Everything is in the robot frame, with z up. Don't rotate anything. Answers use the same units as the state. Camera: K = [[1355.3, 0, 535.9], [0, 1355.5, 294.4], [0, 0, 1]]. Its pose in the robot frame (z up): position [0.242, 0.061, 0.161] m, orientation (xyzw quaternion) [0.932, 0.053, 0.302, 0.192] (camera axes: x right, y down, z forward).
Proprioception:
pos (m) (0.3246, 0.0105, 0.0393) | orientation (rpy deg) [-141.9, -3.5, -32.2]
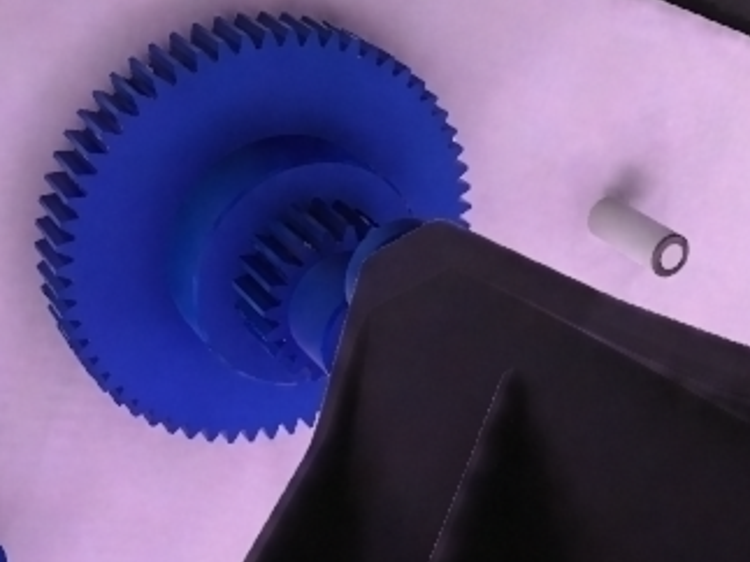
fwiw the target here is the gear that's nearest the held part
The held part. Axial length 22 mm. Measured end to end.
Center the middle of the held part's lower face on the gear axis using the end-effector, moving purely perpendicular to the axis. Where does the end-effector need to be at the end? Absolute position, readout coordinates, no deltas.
(0.3251, 0.0010, 0.0393)
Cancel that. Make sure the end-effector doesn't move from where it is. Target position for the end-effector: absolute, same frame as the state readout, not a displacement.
(0.3246, 0.0105, 0.0393)
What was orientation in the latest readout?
[-141.9, -3.5, -32.2]
